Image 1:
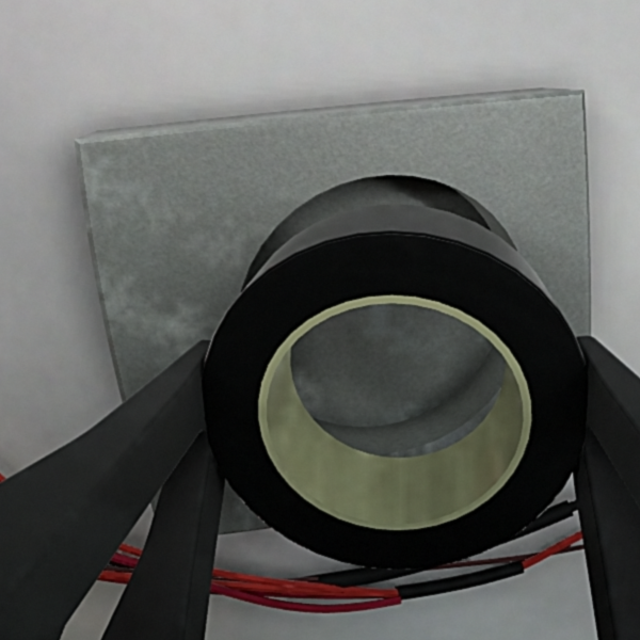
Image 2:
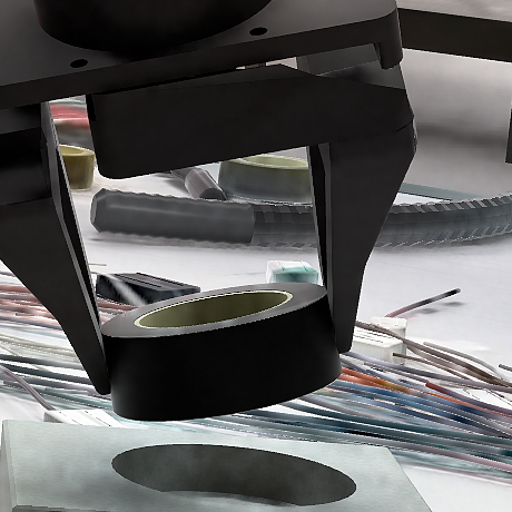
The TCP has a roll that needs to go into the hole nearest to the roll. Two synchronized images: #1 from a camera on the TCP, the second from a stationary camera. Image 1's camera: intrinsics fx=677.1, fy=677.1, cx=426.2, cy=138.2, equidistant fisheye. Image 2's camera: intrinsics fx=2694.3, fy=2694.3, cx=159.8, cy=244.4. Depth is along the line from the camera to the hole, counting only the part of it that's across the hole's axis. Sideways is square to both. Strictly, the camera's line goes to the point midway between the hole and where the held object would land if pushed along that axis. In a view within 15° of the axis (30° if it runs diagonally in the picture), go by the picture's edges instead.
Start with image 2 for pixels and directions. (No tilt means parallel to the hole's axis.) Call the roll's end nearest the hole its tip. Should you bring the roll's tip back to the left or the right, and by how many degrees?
The left, 15.4°
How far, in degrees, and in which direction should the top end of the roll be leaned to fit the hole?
15.4° to the right
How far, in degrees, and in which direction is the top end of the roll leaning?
15.4° to the left
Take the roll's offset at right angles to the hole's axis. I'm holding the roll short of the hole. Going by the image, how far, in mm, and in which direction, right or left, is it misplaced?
3.6 mm, left
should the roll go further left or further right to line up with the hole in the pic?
further right
